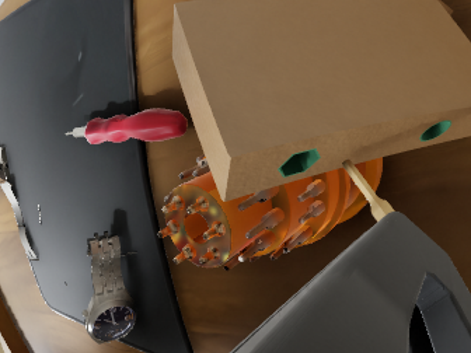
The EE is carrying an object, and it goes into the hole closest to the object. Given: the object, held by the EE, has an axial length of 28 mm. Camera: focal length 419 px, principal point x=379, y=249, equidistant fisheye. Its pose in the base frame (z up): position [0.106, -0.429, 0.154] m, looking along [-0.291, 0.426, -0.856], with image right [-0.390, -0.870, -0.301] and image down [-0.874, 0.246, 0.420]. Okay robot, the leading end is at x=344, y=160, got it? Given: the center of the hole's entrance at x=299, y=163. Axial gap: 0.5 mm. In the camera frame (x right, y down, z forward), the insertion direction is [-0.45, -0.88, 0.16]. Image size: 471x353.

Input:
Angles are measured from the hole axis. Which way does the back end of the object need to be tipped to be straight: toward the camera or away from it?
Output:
The back end needs to be tipped toward the camera.

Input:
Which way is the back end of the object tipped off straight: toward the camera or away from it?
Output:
The back end is tipped away from the camera.

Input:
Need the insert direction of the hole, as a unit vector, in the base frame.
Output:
[0.90, 0.24, -0.37]

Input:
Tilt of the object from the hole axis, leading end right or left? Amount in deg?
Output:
9 degrees left

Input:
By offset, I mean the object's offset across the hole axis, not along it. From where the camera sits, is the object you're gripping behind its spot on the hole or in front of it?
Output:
Behind

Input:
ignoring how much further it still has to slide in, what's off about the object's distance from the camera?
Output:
it's too far

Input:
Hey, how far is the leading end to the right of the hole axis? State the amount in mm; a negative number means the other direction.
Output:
7

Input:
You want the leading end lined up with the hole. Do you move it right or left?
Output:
left

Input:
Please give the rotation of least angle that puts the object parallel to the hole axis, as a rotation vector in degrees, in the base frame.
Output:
[-4, 11, -3]

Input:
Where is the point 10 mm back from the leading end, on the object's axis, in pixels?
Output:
x=375, y=203

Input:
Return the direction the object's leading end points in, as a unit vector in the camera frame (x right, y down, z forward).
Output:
[-0.59, -0.81, 0.00]

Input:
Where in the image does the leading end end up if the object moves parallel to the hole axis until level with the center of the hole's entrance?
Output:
x=343, y=157

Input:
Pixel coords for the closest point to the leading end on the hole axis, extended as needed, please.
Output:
x=300, y=165
